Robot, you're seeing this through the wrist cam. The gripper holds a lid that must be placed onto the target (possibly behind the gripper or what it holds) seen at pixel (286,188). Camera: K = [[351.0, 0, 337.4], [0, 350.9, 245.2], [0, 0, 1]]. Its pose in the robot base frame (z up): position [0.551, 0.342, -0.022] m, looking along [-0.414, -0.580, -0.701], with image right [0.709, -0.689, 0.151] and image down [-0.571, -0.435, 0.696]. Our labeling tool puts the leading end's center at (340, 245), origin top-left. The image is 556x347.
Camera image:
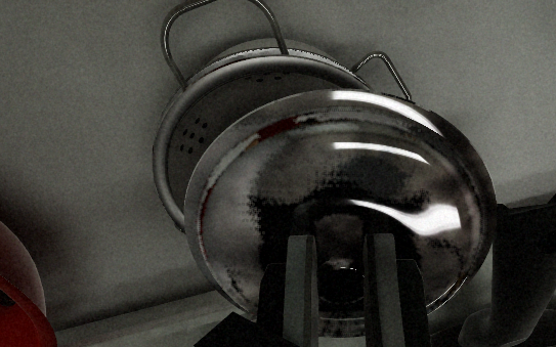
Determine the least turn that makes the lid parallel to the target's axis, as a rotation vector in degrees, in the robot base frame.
[9, 3, 0]
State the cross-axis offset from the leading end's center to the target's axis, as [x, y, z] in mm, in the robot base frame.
[-14.7, 7.6, 0.0]
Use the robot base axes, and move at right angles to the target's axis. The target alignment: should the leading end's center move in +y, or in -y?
+y
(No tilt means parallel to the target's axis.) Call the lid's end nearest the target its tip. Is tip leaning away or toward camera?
away
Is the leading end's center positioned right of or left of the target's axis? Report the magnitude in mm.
right, 16.2 mm
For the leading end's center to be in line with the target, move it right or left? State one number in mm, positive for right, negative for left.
-16.2
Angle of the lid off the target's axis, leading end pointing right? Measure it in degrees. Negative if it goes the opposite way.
8
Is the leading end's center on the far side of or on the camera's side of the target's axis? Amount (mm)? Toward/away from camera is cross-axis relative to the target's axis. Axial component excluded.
camera's side, 3.8 mm
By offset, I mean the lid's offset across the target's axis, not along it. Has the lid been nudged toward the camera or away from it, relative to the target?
Toward it
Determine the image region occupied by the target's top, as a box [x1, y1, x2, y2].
[151, 57, 406, 270]
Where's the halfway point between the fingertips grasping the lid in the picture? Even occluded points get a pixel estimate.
(341, 249)
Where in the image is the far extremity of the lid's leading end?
(347, 334)
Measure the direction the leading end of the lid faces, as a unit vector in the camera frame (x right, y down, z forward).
[-0.01, -0.65, 0.76]
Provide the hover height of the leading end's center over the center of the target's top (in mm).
40.6 mm
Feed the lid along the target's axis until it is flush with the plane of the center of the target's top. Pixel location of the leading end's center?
(325, 175)
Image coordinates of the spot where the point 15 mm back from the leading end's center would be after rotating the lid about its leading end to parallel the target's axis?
(348, 280)
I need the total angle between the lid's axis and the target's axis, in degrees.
9 degrees
